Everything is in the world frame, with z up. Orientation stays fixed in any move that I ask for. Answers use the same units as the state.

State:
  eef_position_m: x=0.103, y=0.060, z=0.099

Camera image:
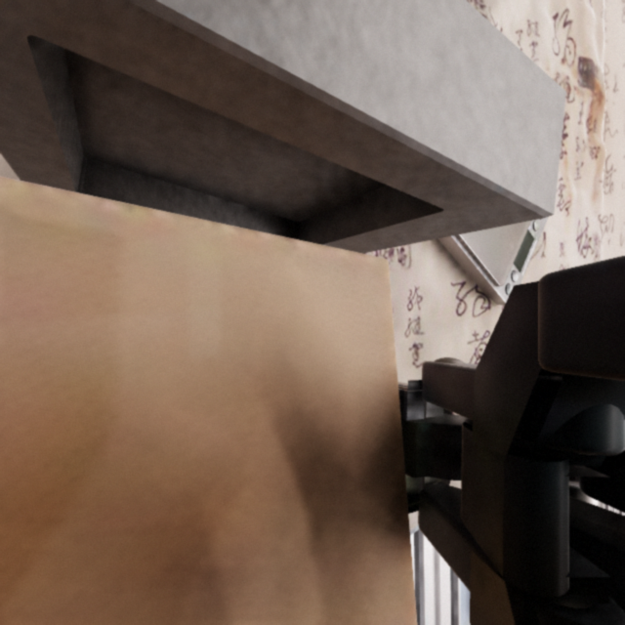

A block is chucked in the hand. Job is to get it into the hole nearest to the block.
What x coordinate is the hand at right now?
0.103
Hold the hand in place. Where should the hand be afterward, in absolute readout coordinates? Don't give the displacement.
x=0.103, y=0.060, z=0.099
